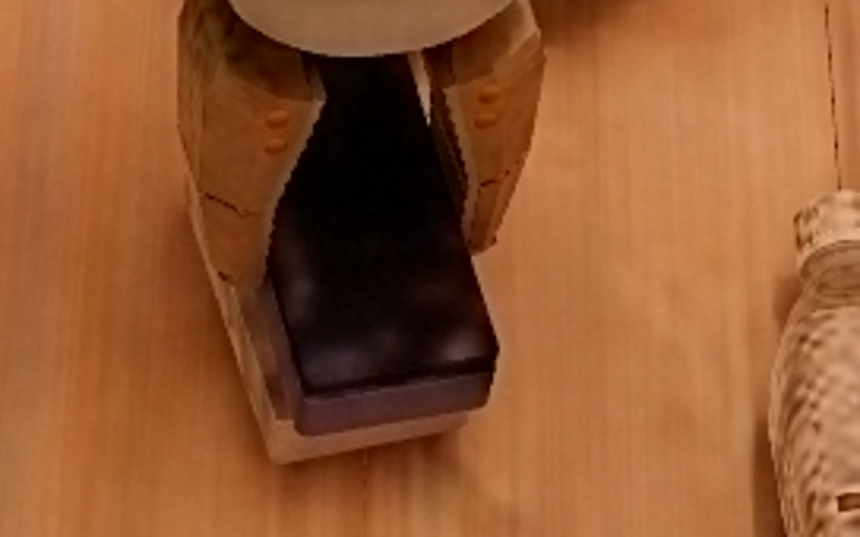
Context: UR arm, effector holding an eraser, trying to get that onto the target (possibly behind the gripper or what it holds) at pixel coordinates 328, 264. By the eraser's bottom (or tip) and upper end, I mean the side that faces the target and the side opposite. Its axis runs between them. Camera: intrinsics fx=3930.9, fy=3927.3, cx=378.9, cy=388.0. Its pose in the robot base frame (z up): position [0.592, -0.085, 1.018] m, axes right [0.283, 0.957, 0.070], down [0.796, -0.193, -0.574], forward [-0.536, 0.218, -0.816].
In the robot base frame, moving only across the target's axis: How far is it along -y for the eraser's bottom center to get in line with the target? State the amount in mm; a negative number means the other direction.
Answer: 2.3

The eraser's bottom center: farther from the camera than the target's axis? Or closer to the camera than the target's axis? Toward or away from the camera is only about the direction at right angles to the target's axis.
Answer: Closer

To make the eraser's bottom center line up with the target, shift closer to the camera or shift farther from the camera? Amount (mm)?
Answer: 3.1 mm farther

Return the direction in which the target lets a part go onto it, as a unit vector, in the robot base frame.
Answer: [0.00, 0.00, -1.00]

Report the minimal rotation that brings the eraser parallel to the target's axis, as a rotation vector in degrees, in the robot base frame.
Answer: [1, -4, 0]

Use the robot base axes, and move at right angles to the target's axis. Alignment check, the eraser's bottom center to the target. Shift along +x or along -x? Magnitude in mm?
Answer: 4.2 mm -x

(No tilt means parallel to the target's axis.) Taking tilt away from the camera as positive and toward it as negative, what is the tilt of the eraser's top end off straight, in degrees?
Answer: -3°

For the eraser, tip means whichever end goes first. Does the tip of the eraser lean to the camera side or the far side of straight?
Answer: It leans to the far side, by 3°.

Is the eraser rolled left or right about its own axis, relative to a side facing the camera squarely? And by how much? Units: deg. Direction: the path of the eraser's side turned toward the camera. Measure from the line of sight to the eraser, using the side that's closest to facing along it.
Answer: 22 deg right

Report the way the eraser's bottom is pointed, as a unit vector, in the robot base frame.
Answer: [-0.06, -0.01, -1.00]

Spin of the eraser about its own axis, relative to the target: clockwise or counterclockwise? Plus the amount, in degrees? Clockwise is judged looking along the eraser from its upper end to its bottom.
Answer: 2 deg clockwise

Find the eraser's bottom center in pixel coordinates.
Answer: (341, 249)

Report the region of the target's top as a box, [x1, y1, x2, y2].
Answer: [183, 113, 477, 424]

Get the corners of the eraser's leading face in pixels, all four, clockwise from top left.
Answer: (199, 95), (383, 68), (489, 408), (297, 441)

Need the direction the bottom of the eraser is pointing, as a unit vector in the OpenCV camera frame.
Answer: [-0.10, 0.53, 0.85]

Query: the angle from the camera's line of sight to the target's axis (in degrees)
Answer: 37

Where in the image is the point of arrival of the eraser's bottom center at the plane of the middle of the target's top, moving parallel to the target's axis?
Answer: (339, 273)
